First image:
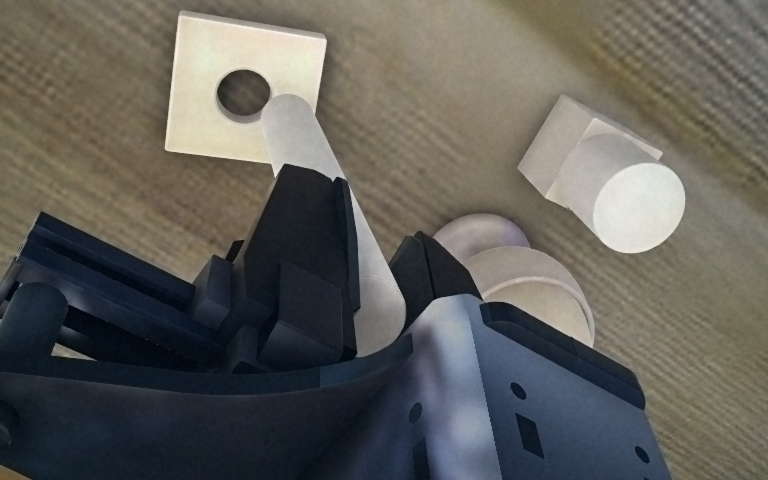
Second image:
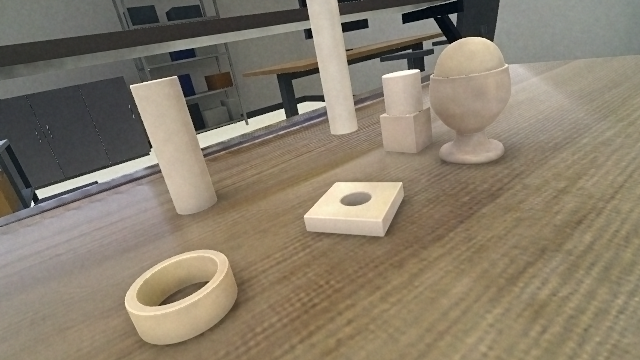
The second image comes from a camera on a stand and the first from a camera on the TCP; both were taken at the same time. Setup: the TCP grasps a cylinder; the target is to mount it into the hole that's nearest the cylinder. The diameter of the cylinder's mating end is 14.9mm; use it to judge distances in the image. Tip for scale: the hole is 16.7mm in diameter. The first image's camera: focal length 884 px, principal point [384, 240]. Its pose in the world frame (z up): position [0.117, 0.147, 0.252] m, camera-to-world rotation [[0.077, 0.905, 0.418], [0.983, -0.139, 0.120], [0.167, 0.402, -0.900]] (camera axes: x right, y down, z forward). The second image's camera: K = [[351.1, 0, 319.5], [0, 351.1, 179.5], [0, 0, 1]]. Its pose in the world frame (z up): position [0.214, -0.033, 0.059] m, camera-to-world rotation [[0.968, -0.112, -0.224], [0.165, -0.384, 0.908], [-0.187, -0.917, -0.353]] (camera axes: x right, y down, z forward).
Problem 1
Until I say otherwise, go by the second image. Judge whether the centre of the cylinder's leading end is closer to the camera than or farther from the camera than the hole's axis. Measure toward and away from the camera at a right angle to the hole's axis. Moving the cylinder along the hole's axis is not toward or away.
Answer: Farther

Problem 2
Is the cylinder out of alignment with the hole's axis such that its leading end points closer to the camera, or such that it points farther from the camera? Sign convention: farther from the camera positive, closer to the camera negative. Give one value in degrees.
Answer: -1
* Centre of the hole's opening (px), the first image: [244, 97]
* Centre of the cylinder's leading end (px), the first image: [287, 119]
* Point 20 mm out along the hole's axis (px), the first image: [246, 114]
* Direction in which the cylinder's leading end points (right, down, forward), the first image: [-0.18, -0.39, 0.90]
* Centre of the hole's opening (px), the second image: [355, 198]
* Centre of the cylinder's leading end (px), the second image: [344, 130]
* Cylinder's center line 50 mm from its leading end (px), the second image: [327, 33]
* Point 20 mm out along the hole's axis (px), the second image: [350, 164]
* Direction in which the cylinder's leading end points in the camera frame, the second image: [0.20, 0.92, 0.34]
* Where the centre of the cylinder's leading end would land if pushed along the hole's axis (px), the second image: [354, 190]
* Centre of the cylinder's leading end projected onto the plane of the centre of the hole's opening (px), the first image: [279, 87]

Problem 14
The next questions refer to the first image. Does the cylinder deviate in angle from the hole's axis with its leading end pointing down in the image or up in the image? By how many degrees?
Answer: Down, 1°
